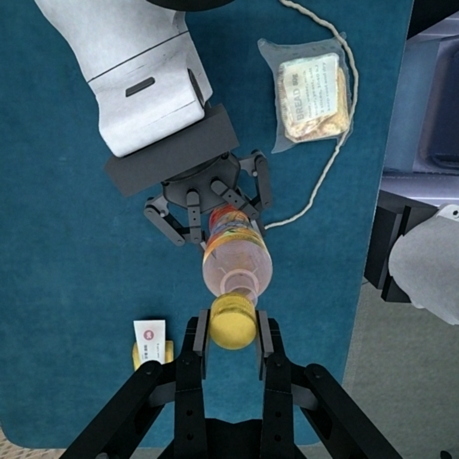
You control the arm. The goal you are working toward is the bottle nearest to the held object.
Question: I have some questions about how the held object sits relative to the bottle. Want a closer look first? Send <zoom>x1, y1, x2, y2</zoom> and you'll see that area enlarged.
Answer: <zoom>190, 260, 290, 360</zoom>
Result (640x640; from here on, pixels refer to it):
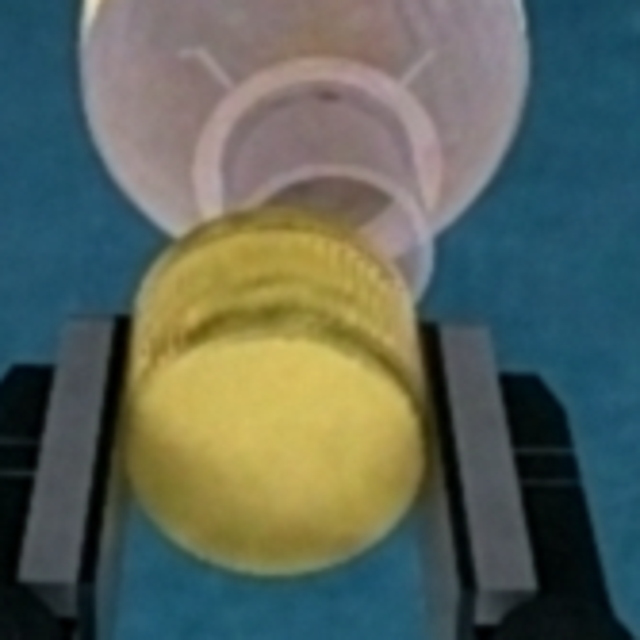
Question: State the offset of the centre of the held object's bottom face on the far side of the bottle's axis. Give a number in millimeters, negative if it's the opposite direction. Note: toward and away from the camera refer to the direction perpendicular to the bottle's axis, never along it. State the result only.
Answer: -4.3
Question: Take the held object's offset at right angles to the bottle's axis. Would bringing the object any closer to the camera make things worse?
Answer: Yes
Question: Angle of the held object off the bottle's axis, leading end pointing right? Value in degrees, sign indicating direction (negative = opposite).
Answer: 1
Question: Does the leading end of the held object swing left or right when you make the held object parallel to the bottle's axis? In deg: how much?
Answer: left, 1°
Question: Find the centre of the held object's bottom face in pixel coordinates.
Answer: (273,333)
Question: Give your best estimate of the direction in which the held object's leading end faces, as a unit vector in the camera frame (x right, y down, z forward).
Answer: [0.00, -0.29, 0.96]
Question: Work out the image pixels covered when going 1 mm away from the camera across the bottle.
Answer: 7.3
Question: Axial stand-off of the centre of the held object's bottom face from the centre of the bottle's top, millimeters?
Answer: 20.8 mm
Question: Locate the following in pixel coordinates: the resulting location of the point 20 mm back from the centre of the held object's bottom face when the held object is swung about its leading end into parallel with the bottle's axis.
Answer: (279,455)
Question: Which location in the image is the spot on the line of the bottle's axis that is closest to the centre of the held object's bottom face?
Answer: (339,362)
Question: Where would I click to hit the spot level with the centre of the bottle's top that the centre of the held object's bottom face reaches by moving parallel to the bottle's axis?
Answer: (268,229)
